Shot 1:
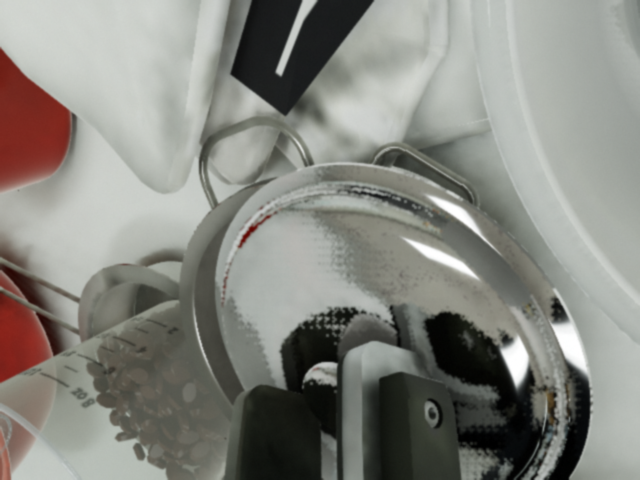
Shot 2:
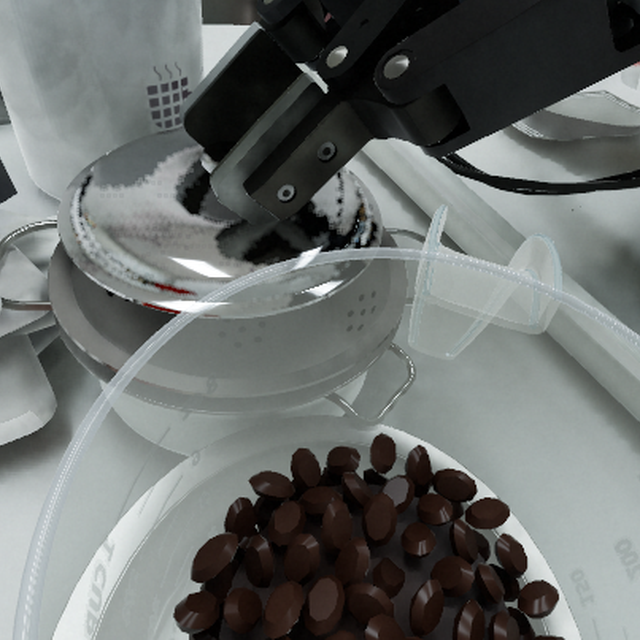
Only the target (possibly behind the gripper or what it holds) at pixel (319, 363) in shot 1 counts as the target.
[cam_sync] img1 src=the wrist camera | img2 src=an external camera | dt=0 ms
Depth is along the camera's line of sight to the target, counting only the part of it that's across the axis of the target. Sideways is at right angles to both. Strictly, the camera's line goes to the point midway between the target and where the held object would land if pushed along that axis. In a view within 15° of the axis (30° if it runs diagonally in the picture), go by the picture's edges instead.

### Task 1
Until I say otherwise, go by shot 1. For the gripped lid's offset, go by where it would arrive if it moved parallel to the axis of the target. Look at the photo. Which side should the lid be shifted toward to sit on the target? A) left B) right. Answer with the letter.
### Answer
A
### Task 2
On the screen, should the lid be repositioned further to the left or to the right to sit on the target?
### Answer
It should be repositioned further to the left.
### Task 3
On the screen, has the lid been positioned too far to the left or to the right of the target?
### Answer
It has been positioned too far to the right.
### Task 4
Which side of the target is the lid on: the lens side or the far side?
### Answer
the lens side
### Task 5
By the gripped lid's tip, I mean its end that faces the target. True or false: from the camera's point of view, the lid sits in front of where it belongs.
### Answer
True
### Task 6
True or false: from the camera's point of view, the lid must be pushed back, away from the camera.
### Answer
True
